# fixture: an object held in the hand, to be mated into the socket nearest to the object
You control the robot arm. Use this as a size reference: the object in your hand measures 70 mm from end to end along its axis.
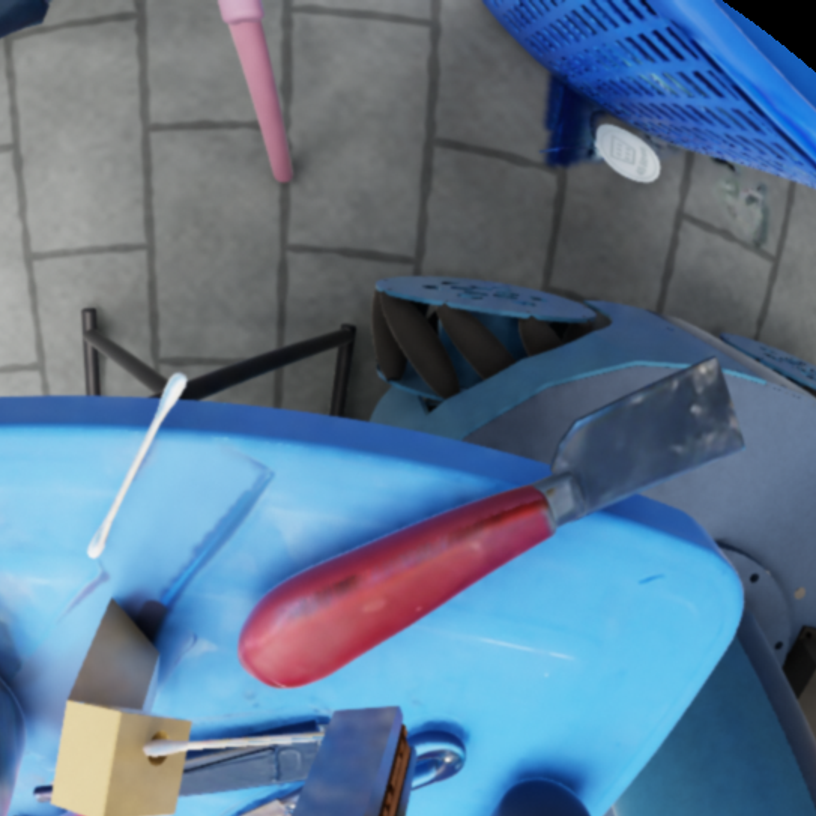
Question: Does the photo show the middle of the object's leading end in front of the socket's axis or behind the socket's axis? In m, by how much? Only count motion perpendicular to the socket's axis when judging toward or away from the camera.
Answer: In front, 0.0070 m

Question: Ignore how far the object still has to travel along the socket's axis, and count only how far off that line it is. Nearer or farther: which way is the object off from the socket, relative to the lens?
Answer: Nearer

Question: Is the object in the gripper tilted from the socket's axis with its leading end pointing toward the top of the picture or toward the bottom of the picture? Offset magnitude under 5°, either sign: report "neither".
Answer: Down

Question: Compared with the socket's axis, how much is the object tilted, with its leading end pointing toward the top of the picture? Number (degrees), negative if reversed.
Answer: -15

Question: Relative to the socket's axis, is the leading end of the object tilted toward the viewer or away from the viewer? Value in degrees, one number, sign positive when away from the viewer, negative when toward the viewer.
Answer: 3

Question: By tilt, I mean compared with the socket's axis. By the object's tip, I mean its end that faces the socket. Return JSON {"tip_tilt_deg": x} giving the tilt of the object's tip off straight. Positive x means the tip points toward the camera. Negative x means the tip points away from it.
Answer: {"tip_tilt_deg": -3}
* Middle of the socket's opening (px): [159, 748]
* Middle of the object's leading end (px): [145, 748]
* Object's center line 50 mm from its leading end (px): [310, 736]

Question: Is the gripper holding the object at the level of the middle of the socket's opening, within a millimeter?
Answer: Yes
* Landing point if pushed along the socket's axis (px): [144, 748]
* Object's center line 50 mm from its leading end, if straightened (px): [308, 790]
